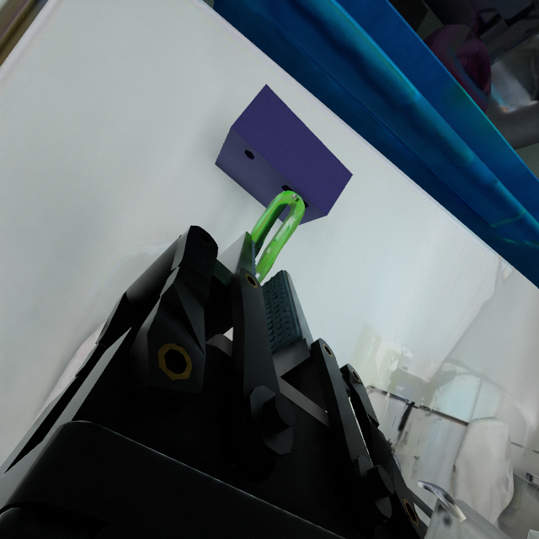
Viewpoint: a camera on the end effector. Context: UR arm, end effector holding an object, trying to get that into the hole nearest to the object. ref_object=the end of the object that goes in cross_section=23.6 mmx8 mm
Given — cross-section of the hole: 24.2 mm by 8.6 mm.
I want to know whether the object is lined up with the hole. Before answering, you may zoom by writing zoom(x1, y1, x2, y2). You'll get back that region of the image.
zoom(230, 140, 360, 270)
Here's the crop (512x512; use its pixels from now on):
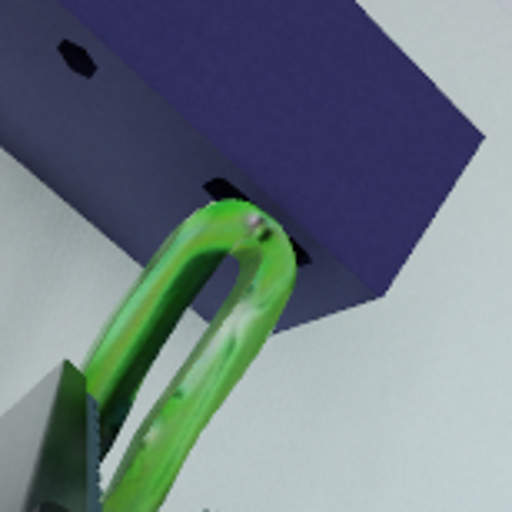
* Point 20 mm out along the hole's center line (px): (201, 305)
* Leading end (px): (260, 220)
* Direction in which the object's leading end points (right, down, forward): [0.51, -0.82, 0.27]

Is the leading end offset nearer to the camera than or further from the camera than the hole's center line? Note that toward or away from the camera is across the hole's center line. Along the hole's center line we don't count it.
Nearer

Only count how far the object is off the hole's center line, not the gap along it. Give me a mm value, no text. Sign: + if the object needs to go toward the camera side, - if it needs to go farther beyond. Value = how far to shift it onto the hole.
-12.7

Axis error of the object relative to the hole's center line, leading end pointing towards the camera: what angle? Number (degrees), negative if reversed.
-3

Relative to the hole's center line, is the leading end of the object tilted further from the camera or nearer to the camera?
Further
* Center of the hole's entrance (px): (258, 223)
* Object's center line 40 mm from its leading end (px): (140, 402)

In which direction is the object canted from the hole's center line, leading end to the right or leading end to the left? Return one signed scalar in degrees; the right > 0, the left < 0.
-1
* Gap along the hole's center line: 0.63 cm
